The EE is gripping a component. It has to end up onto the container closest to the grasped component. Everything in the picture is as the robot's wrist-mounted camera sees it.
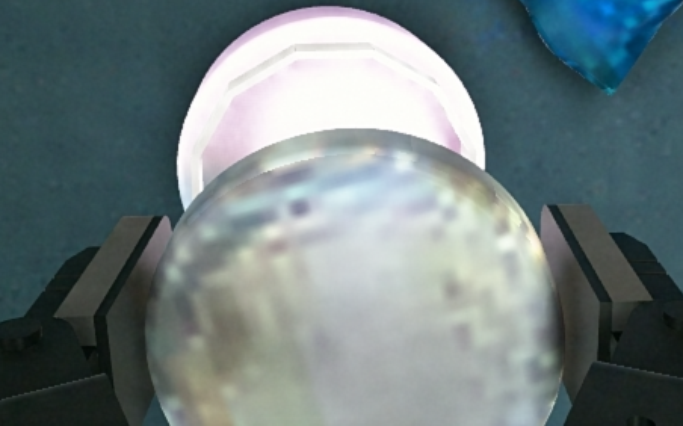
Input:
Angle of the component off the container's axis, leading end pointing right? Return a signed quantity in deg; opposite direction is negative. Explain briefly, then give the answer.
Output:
Leading end at [355, 318]
10 mm back along its center line: [355, 353]
If it were straight, that would be at [361, 351]
The difference has a component of 7.0 px left
At about 7.15 px/mm, that's 7.0 / 7.15 = 1.0 mm
Its rear end leans asin(1.0 / 10) = 6° that way, so its leading end points right
=> 6
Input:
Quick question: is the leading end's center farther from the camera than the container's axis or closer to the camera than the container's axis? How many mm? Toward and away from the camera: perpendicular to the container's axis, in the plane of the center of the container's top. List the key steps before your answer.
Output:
Leading end at [355, 318], container at [335, 191]
Gap along the axis ≈ 36.5 mm
Pushed straight on, it lands at [336, 229]
Its miss has a component of 37.6 px farther from the camera
Scale that way ≈ 5.04 px/mm
Offset = 37.6 / 5.04 = 7.5 mm
=> 7.5 mm farther
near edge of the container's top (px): [305, 51]
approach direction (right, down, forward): [-0.09, -0.26, 0.96]
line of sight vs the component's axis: 28°
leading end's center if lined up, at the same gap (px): [354, 272]
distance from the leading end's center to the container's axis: 7.6 mm
